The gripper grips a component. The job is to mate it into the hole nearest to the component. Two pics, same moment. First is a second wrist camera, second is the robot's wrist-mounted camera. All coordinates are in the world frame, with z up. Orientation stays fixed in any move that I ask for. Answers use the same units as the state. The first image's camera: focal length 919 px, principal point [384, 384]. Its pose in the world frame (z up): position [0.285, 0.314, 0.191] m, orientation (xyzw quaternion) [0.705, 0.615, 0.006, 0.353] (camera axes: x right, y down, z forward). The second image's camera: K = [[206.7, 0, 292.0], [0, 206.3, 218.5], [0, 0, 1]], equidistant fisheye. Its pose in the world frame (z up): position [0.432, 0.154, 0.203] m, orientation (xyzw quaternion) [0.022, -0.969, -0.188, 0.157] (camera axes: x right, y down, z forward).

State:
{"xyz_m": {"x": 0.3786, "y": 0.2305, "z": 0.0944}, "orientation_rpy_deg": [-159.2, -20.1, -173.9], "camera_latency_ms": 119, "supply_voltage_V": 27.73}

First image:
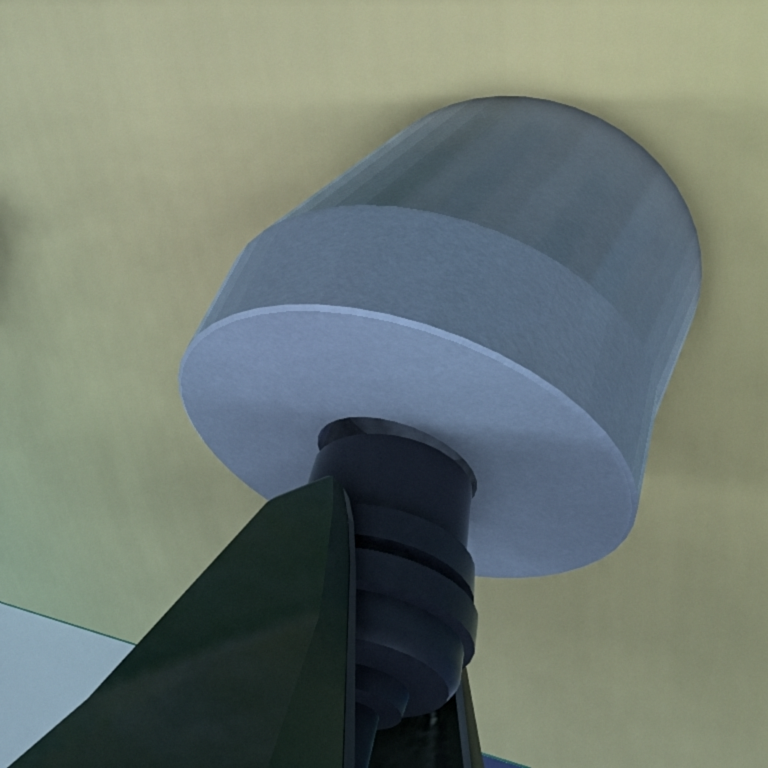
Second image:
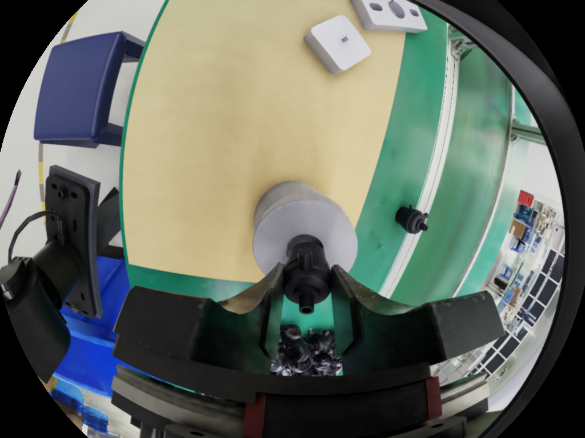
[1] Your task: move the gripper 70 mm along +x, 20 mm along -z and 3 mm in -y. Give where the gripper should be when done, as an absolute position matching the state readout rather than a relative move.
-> {"x": 0.4486, "y": 0.2275, "z": 0.0744}
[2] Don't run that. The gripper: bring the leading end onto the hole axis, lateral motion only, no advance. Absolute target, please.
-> {"x": 0.3804, "y": 0.2289, "z": 0.0937}
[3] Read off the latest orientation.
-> [-159.2, -20.1, -173.9]
